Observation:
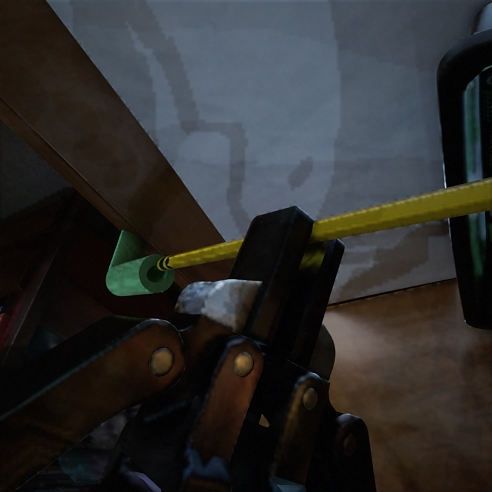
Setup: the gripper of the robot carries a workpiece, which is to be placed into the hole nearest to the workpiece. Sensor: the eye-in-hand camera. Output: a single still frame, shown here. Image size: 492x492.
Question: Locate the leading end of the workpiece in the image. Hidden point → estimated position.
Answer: (162, 264)
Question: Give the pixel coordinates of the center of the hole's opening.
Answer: (157, 273)
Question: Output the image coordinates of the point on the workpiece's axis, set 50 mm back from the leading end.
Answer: (219, 252)
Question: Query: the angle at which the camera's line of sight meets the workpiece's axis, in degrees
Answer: 25°
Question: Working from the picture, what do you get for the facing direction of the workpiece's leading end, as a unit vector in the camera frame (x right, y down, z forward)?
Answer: [-0.59, 0.13, 0.79]
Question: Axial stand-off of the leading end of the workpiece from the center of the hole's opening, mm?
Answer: 8 mm
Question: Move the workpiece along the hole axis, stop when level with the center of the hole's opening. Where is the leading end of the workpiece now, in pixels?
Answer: (156, 266)
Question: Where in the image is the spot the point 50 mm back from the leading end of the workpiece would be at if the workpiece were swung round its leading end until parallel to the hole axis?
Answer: (216, 252)
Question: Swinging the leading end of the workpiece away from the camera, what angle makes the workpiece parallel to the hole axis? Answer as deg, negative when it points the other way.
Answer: +1
